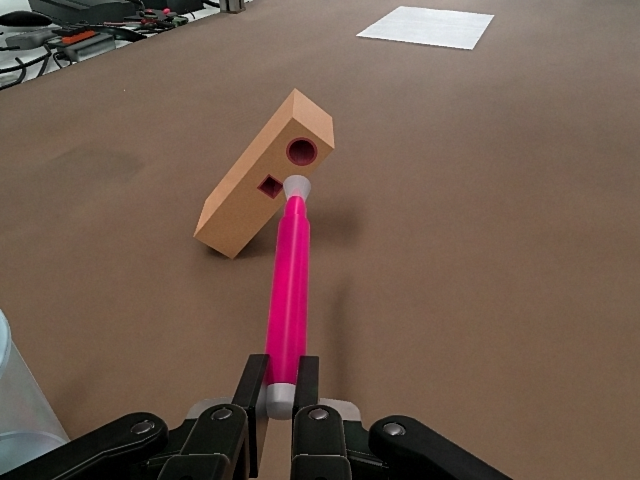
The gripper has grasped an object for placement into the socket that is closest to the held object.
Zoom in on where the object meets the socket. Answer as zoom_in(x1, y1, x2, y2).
zoom_in(200, 110, 360, 270)
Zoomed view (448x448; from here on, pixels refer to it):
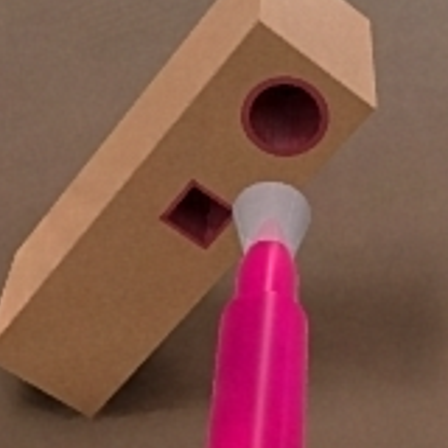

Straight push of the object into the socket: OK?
Not yet. Tilt the object's tail end 4 degrees toward the camera, pivoting on its leading end. Shift the object 1.7 mm right and 2.4 mm away from the camera. Then slide it straight in.
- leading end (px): [272, 208]
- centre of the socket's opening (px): [285, 117]
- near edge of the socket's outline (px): [286, 84]
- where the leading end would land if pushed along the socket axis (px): [277, 106]
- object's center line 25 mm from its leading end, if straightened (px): [268, 281]
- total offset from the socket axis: 3.0 mm
